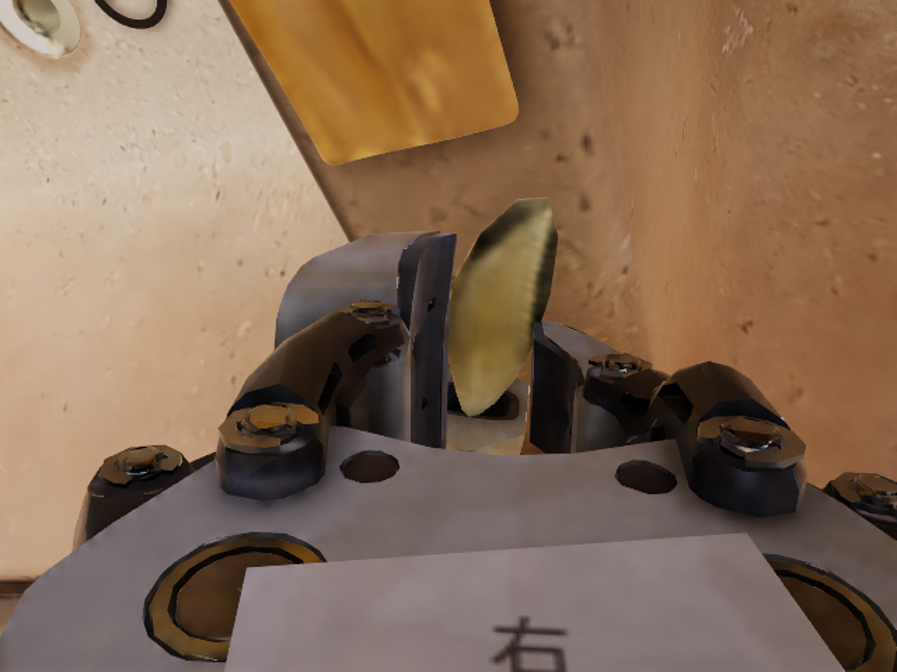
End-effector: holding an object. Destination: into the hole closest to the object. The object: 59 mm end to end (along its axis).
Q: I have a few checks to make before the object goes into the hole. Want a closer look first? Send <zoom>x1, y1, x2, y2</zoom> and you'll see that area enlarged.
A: <zoom>310, 270, 610, 570</zoom>
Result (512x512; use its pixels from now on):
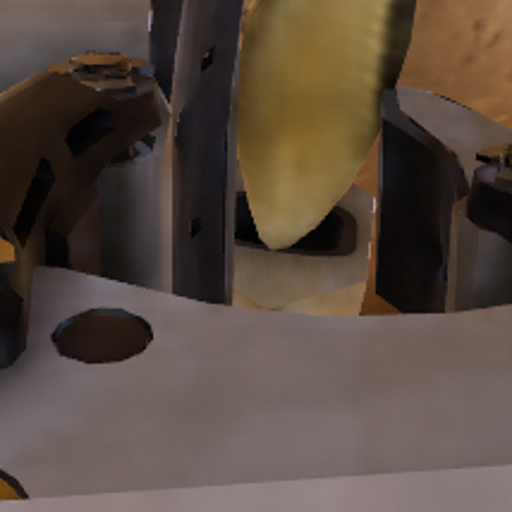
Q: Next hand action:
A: Tilt the object's back end 5° left and 5° toward the camera, pivoting on its leading end. Move the object 5.2 mm away from the camera. Then slide it straight in.
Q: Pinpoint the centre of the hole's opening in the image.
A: (280, 222)
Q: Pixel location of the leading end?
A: (274, 246)
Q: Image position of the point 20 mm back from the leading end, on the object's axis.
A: (303, 143)
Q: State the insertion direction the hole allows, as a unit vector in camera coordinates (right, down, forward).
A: [-0.06, 0.66, 0.75]
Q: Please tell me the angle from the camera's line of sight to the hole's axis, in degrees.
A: 36
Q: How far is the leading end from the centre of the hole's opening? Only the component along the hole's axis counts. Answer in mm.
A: 1.6 mm
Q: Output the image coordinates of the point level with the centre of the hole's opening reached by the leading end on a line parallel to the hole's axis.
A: (273, 253)
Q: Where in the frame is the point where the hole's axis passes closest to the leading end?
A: (281, 215)
